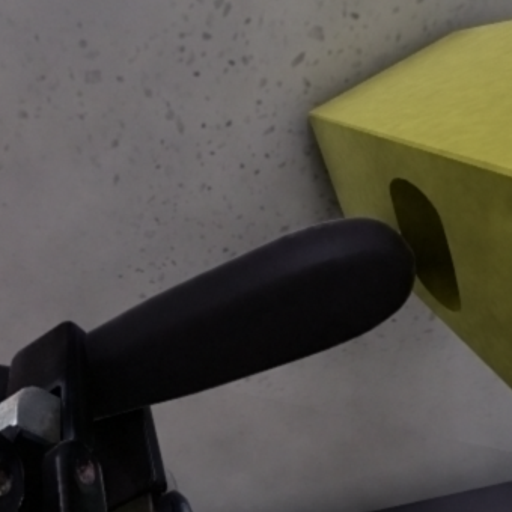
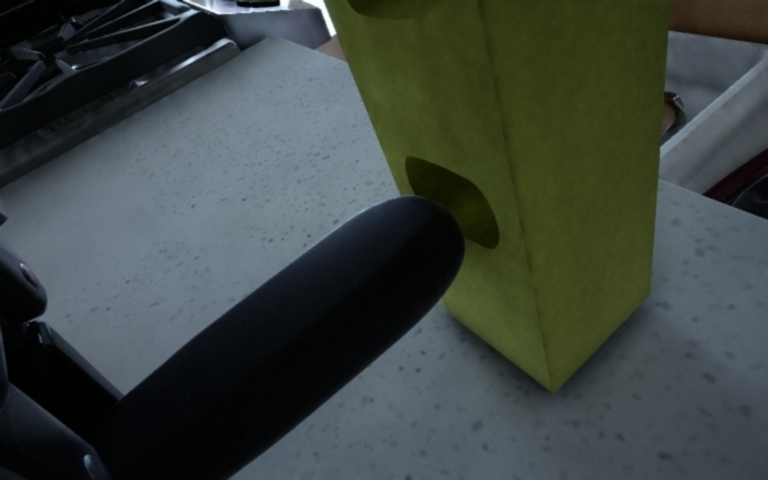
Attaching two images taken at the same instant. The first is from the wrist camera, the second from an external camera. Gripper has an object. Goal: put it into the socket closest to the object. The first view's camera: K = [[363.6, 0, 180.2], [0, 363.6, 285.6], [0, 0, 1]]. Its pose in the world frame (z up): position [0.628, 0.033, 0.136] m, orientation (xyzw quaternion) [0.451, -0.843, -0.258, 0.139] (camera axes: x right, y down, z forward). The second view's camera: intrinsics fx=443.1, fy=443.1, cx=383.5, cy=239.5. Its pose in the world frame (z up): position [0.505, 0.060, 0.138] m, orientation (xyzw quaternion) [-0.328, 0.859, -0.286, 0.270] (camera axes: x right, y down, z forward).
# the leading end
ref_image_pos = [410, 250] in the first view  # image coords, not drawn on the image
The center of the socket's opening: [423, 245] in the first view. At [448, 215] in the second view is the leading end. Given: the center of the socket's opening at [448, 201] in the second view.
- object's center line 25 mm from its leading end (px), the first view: [301, 293]
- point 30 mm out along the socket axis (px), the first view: [290, 300]
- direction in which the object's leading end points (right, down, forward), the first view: [0.88, -0.39, -0.29]
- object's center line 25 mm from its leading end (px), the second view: [368, 279]
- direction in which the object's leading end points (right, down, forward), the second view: [0.76, -0.60, 0.24]
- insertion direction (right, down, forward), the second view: [0.76, -0.59, 0.26]
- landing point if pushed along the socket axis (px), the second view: [454, 210]
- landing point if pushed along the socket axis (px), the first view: [419, 246]
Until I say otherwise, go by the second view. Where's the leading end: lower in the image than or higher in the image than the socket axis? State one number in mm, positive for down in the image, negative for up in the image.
2.5
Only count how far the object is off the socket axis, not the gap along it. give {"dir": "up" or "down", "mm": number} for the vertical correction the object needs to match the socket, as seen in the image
{"dir": "up", "mm": 2.5}
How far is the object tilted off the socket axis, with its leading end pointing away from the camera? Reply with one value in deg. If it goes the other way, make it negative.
-1.2
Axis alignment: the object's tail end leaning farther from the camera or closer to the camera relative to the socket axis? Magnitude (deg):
1.2° farther
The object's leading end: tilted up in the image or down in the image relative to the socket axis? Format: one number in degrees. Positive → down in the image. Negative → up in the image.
-0.4
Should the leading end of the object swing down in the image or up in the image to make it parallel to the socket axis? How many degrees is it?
0.4° down
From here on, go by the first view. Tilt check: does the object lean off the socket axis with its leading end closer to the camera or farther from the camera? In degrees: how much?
0.6° closer
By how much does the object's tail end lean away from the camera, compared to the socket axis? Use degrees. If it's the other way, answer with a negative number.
0.6
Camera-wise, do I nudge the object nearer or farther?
nearer
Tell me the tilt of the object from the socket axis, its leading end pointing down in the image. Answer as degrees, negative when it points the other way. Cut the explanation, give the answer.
1.1
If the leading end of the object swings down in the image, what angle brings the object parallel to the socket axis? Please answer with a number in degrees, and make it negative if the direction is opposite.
-1.1
